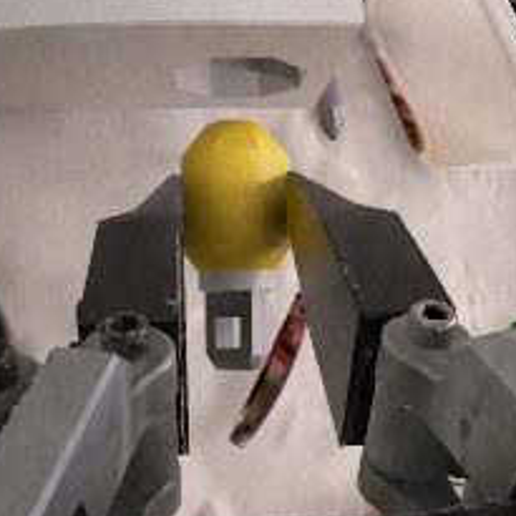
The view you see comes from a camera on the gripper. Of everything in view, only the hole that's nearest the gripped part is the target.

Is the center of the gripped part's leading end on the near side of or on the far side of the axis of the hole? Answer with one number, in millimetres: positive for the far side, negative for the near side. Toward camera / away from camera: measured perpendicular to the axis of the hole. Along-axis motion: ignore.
-2

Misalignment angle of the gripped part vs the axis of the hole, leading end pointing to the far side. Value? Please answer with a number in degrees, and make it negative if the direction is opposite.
0.7

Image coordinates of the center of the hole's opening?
(239, 79)

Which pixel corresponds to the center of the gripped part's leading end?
(232, 125)

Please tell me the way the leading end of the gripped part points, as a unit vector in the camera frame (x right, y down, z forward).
[-0.01, -1.00, 0.07]

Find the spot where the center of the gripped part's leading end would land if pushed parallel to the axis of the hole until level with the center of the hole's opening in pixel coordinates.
(231, 76)

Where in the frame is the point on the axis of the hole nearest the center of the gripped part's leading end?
(241, 127)
